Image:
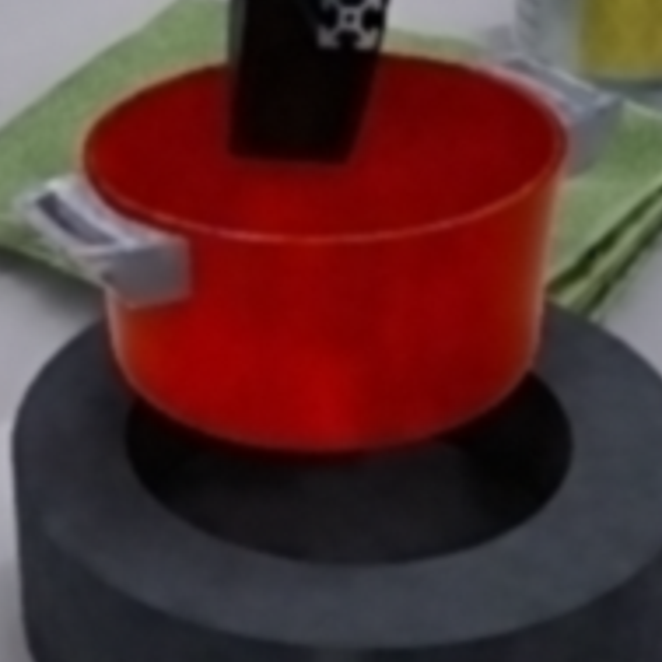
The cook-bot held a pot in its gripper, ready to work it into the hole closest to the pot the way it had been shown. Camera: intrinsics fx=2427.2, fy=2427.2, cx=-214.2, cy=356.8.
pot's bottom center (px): [321, 357]
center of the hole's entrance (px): [344, 430]
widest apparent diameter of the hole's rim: 448 px
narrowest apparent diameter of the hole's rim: 250 px
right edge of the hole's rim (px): [572, 436]
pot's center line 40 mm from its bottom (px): [320, 171]
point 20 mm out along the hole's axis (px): [346, 344]
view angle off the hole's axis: 55°
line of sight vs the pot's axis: 61°
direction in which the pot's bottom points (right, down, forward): [0.11, 0.87, 0.48]
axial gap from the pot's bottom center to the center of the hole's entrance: 10.9 mm
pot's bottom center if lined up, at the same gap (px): [345, 384]
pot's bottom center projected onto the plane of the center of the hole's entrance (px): [321, 402]
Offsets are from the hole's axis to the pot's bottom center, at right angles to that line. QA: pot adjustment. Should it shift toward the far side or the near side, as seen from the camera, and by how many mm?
Near side, 9.4 mm
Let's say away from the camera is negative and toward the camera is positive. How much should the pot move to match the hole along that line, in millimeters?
+9.4 mm
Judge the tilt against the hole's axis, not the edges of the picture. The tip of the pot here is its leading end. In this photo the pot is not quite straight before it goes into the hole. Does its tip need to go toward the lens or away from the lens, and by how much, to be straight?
Away from the lens, 4°
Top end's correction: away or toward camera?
toward
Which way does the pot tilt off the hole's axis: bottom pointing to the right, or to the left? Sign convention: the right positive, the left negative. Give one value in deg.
1
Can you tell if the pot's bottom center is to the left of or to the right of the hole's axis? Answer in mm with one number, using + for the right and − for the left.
-4.6
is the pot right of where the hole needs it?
no
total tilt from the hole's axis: 4°
